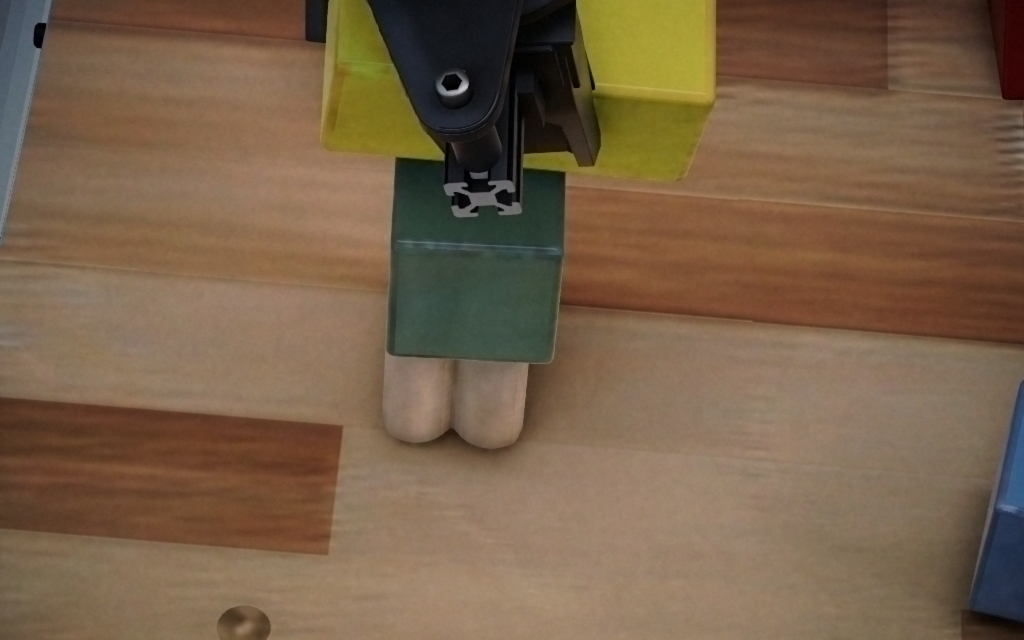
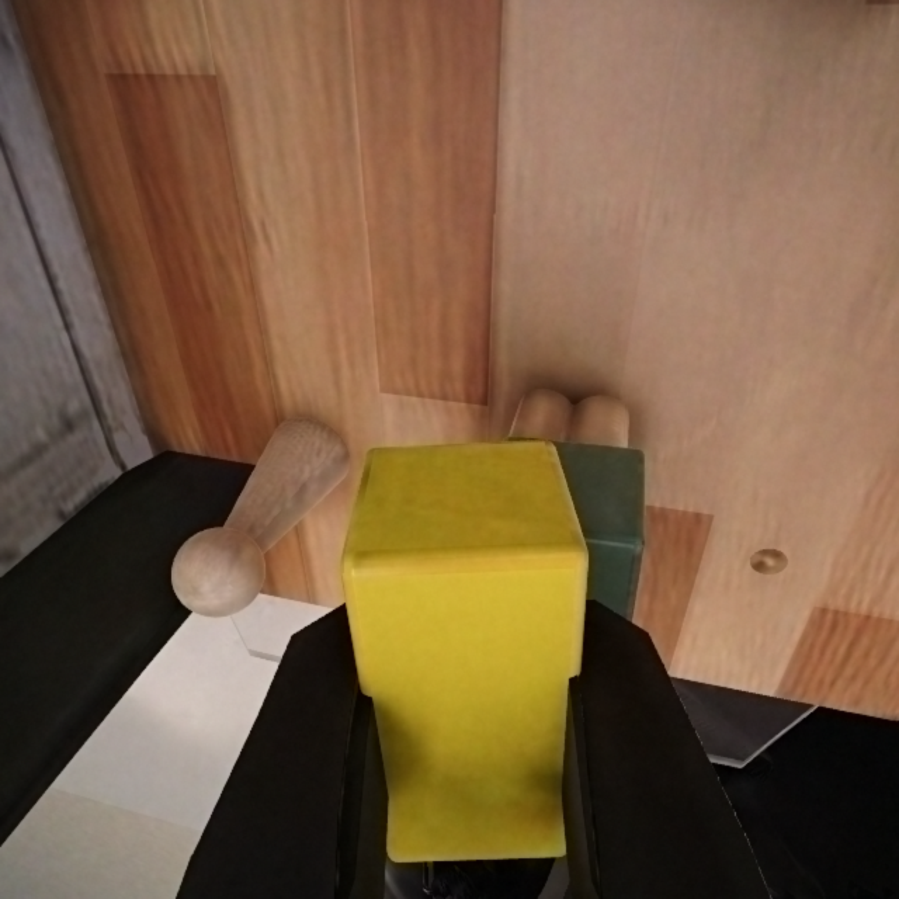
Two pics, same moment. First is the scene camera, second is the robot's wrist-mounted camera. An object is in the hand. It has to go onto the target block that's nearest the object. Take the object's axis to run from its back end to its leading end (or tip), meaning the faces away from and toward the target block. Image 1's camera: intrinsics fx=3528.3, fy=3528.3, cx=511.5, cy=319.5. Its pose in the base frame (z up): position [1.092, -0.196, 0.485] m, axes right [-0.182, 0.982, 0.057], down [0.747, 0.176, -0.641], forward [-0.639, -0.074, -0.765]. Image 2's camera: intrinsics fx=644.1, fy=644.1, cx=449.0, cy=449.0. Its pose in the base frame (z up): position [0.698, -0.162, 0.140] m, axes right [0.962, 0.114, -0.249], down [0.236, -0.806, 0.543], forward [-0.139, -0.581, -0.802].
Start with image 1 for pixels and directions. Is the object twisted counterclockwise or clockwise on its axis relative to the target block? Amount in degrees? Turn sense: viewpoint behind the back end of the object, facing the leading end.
1.4° counterclockwise
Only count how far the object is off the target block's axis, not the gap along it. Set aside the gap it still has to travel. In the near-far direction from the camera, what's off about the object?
It's too far from the camera.
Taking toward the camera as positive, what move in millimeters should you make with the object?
14 mm
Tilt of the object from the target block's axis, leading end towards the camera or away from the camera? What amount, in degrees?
14.7° away
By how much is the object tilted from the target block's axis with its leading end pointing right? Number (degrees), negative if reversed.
-5.4
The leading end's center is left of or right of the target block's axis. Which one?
Right
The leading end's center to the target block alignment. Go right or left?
Left
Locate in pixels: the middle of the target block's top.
[480, 183]
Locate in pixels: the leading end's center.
[505, 93]
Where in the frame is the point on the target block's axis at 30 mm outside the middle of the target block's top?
[489, 55]
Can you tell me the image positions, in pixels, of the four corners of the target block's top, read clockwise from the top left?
[397, 113], [568, 123], [565, 255], [388, 245]
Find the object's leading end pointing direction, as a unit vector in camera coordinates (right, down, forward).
[-0.13, 0.42, 0.90]
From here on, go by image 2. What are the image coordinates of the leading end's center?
[466, 593]
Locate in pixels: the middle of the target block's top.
[552, 591]
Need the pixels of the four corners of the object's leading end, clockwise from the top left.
[364, 443], [554, 435], [545, 708], [399, 714]
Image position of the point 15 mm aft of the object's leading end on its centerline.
[469, 659]
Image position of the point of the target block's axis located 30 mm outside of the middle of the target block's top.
[527, 743]
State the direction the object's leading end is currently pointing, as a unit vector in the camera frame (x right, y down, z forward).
[0.00, -0.48, 0.88]
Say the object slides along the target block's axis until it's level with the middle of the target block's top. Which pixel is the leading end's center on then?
[475, 566]
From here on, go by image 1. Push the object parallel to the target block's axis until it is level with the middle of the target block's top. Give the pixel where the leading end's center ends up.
[503, 121]
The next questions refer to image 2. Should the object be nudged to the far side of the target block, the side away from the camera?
Yes
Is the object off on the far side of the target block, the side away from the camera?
No
